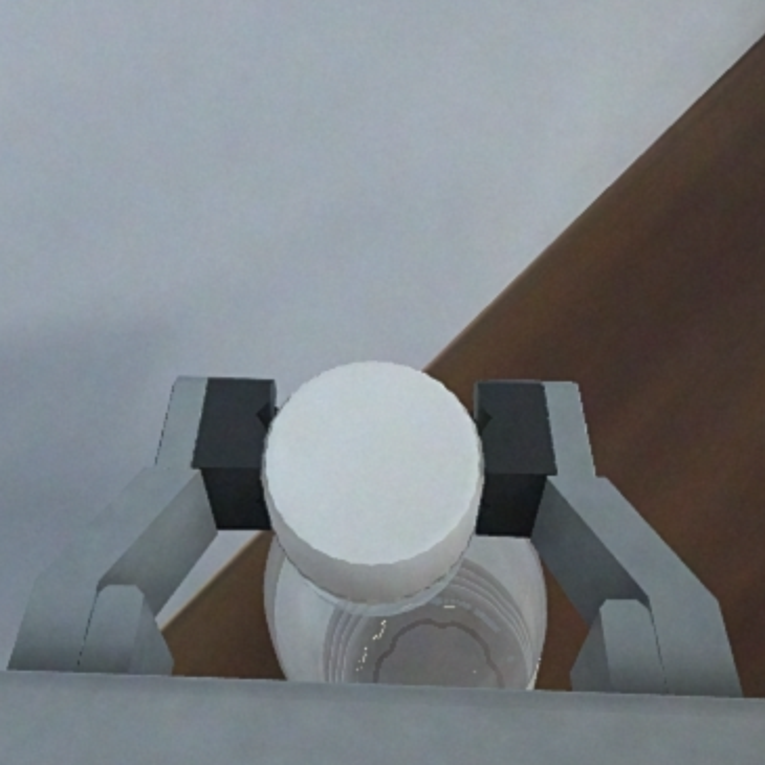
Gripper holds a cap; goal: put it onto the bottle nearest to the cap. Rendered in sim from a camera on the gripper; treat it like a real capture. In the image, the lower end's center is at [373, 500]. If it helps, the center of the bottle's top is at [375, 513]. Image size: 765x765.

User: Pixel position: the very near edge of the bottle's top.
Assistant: [408, 606]

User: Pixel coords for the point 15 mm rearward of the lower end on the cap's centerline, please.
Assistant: [372, 464]

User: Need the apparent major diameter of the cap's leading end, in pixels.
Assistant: 204 px

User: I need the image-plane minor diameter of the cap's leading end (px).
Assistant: 198 px

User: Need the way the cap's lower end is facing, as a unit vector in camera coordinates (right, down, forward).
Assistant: [0.05, 0.56, 0.83]

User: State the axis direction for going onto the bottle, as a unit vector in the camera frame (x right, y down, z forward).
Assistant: [0.15, 0.56, 0.82]

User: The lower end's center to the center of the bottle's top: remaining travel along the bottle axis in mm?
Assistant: 18.3 mm

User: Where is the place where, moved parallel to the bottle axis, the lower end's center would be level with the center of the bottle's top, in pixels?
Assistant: [386, 536]

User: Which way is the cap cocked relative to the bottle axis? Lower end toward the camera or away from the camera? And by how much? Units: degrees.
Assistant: Away, 2°

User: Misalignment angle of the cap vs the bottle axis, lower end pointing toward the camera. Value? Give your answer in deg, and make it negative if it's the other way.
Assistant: -2

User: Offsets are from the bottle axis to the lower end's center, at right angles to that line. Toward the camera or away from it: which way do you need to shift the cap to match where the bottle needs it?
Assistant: Away
